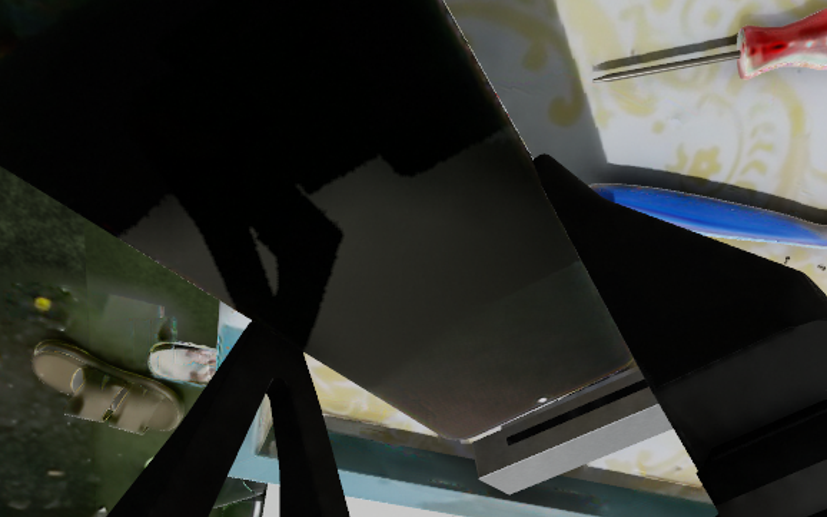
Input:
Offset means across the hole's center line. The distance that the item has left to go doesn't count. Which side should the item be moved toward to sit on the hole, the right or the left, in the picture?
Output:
right
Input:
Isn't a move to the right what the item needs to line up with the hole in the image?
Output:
Yes
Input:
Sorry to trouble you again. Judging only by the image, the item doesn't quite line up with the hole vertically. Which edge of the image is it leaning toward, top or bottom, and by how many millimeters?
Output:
Bottom, 8.9 mm
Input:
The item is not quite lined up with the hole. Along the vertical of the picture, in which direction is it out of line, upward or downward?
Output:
Downward
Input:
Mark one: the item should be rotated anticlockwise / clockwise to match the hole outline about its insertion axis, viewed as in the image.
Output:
clockwise
